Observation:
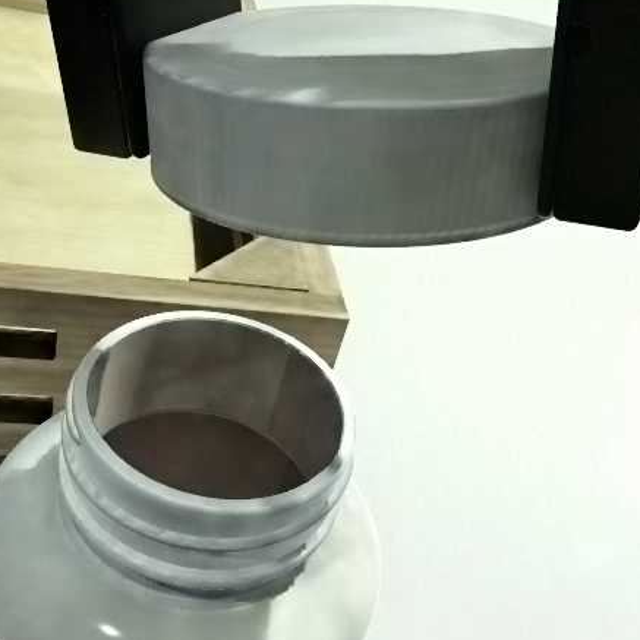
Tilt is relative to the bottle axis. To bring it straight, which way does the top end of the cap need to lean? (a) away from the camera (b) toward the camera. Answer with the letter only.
b
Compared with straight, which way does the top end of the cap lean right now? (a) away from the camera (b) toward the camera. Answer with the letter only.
a
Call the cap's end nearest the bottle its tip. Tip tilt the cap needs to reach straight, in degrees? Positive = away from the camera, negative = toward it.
+7°
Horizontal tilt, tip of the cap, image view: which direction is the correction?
Left
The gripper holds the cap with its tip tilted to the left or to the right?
The tip is tilted to the right.
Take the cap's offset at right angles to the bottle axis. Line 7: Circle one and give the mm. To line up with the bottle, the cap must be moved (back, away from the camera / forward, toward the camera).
Back, away from the camera, 2.7 mm
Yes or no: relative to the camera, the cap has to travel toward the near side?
No
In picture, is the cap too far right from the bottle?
Yes
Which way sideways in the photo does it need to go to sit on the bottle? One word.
left
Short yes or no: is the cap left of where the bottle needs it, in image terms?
No
